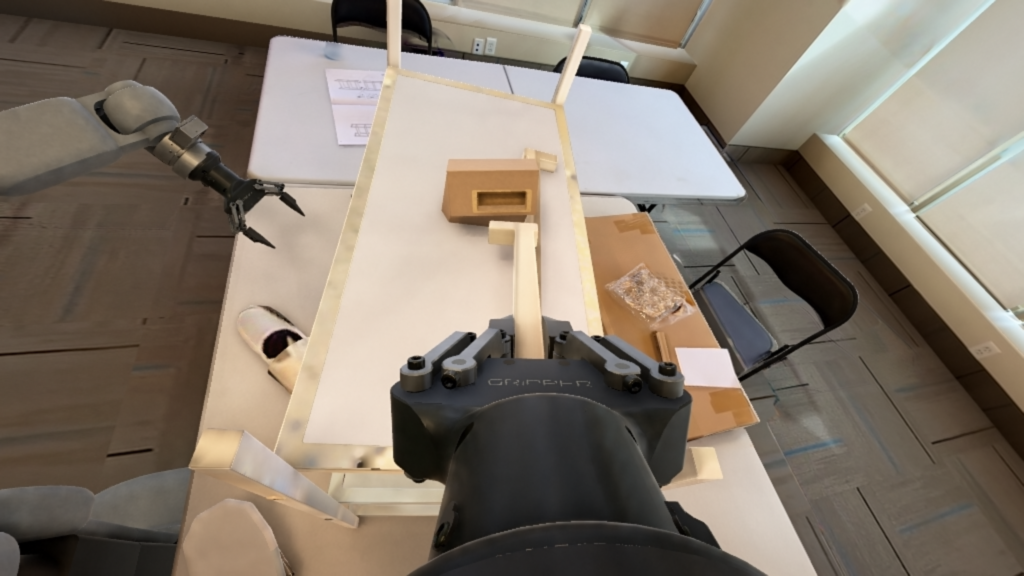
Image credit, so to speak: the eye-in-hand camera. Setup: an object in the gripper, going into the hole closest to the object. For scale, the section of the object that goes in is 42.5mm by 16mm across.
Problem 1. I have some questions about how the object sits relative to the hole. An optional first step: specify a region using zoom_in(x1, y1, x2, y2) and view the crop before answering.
zoom_in(420, 150, 600, 330)
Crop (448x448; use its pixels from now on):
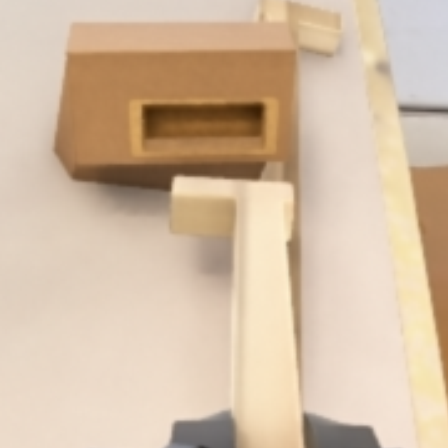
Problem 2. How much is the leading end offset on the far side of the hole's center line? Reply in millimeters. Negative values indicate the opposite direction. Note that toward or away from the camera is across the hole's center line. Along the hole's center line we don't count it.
22.2
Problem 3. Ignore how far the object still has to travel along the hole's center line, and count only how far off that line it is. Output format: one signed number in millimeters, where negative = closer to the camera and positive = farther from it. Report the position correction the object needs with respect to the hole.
-22.2
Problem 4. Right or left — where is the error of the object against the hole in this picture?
Right
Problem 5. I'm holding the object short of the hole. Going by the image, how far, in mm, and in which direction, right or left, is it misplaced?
6.4 mm, right
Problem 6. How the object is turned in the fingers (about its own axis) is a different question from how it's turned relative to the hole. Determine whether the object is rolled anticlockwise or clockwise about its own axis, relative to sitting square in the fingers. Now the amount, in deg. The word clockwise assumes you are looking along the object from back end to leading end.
2 degrees clockwise
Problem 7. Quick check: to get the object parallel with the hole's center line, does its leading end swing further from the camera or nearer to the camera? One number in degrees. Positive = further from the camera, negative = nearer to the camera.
-4
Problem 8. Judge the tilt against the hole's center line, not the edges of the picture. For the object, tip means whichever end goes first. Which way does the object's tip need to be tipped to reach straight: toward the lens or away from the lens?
Toward the lens, by 4°.
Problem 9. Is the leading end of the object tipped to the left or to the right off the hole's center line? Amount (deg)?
4 degrees right
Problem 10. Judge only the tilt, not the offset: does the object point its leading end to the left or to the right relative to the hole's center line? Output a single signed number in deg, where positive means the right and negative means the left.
4
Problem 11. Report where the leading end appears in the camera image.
x=231, y=199
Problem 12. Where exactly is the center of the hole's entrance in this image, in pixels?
x=204, y=127
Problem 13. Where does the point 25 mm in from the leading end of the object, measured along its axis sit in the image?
x=231, y=229
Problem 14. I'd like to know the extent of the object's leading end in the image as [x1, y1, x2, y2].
[172, 174, 292, 222]
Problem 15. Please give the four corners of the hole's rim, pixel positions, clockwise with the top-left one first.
x=140, y=104, x=266, y=102, x=264, y=150, x=142, y=151
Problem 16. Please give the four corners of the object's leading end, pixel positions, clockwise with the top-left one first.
x=173, y=174, x=292, y=182, x=288, y=222, x=172, y=215
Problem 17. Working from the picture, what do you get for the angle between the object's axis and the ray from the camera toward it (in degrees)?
24
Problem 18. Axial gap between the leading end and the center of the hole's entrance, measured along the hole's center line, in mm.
14.7 mm
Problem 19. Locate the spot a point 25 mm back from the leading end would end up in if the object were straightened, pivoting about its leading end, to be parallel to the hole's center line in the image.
x=237, y=233
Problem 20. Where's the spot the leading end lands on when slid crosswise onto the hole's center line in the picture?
x=206, y=145
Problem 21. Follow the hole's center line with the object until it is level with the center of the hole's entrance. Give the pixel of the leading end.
x=228, y=180
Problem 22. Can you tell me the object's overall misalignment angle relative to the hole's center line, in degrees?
6
